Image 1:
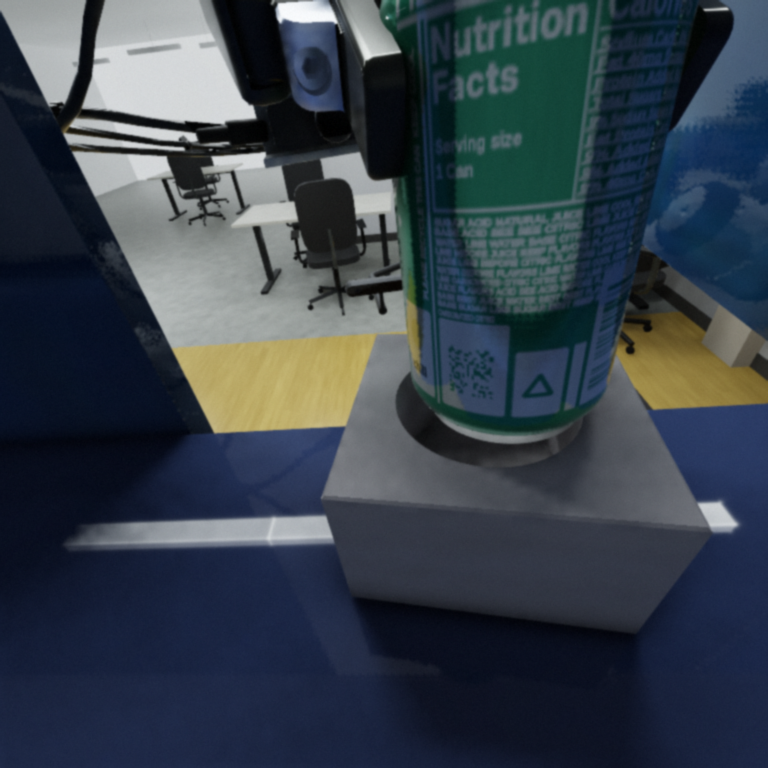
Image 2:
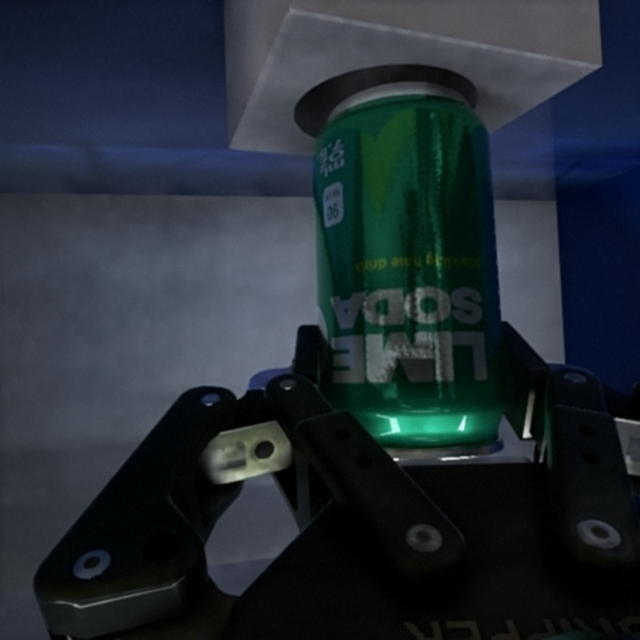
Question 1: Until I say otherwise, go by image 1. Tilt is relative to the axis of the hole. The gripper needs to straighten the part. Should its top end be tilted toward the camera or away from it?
toward
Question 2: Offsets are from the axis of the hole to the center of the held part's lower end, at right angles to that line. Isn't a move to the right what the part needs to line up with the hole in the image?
No
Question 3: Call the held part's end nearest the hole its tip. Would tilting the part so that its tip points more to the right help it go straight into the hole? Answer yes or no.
no
